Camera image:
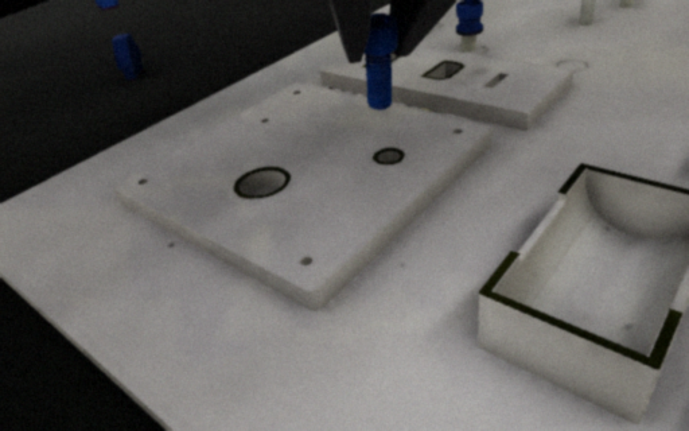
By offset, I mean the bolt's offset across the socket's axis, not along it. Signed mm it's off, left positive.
1.7 mm
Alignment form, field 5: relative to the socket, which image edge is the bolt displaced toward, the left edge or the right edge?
Left edge
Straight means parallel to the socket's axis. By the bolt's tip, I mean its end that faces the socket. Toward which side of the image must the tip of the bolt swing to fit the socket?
Right
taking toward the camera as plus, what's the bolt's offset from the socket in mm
+9.2 mm
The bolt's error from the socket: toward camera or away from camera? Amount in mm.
Toward camera, 9.2 mm.
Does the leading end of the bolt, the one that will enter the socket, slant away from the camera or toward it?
away
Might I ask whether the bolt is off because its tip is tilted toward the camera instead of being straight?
No
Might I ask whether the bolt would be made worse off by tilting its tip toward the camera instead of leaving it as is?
No
